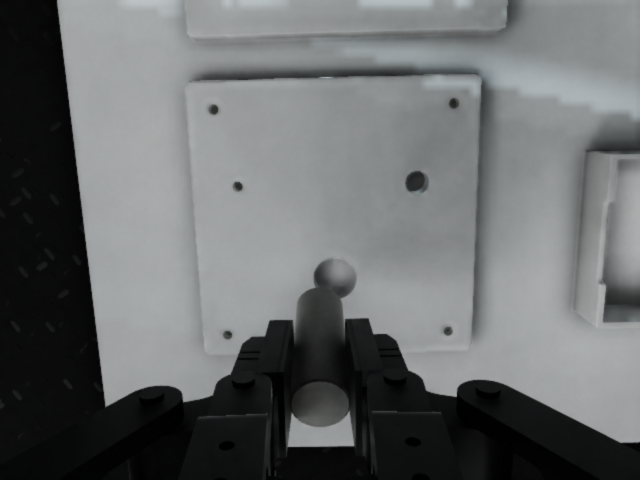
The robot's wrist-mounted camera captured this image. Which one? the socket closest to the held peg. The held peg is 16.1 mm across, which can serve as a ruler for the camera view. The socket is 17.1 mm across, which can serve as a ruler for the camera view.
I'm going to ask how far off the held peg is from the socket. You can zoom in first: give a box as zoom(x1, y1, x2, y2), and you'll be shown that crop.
zoom(200, 220, 420, 440)
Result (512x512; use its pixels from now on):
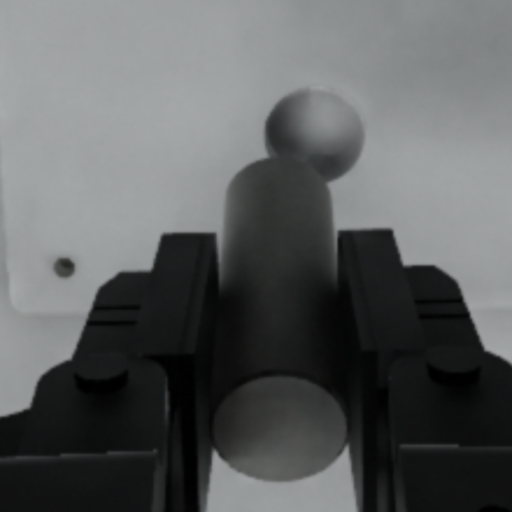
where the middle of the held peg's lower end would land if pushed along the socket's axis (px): [280, 146]
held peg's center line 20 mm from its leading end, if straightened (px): [275, 252]

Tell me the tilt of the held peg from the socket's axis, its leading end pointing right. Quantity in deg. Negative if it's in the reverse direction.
-1
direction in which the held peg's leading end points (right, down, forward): [0.00, -0.40, 0.92]

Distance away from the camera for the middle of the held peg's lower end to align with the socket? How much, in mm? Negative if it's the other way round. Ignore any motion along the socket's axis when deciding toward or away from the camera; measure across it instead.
-2

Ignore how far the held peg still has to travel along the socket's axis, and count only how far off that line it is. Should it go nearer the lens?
Yes
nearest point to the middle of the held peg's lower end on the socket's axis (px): [317, 190]

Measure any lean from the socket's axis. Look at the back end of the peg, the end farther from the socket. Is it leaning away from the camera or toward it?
Away
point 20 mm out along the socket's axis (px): [316, 171]
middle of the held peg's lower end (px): [278, 202]
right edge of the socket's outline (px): [364, 135]

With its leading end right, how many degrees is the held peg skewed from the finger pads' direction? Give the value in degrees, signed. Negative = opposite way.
0
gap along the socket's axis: 29 mm
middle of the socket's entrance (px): [314, 135]

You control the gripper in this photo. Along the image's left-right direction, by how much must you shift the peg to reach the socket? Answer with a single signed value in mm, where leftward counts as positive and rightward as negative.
-6 mm
